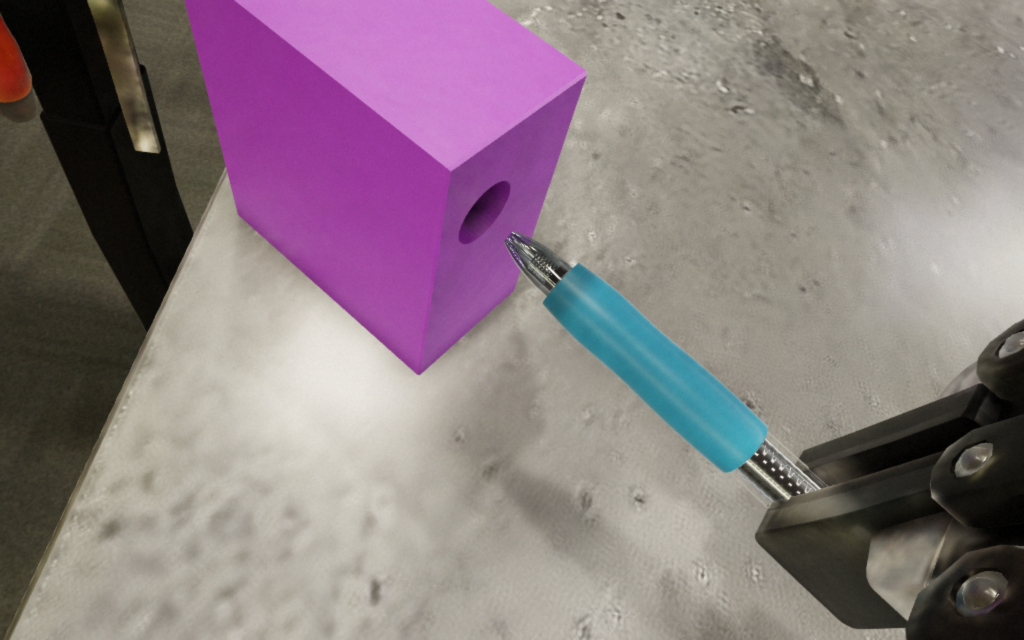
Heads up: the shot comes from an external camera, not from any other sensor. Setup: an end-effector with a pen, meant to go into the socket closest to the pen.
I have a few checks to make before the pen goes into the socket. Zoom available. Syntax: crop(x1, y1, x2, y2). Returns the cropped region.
crop(350, 110, 650, 410)
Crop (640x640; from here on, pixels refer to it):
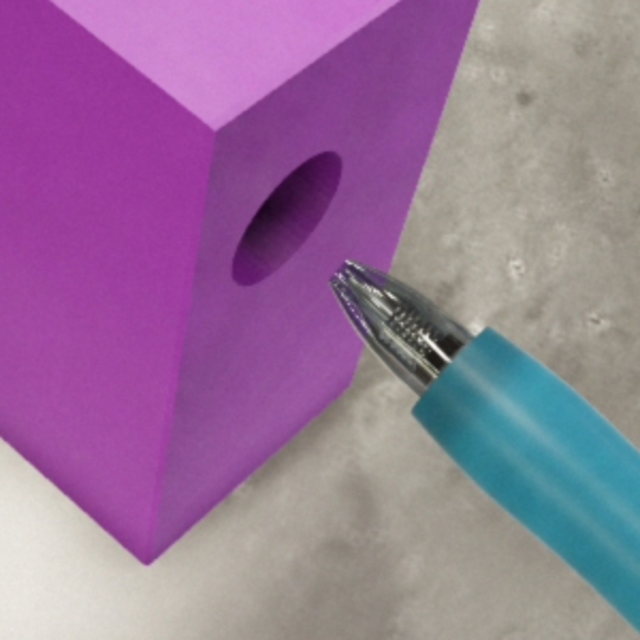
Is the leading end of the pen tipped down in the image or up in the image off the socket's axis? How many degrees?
3 deg up
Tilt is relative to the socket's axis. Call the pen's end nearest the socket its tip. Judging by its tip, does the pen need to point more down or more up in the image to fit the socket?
down
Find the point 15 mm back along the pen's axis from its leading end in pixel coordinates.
[475, 391]
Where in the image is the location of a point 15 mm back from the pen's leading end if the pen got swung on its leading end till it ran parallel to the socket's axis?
[479, 382]
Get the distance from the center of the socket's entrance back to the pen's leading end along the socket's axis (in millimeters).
5.8
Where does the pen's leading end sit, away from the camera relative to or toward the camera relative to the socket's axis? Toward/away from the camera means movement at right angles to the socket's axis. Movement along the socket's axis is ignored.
away
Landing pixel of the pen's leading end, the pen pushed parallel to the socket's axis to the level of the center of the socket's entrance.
[288, 229]
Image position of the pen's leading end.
[339, 270]
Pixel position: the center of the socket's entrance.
[287, 220]
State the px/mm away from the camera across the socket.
4.2
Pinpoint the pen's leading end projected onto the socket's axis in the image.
[340, 261]
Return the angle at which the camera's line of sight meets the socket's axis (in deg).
70
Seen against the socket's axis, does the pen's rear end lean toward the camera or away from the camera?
away
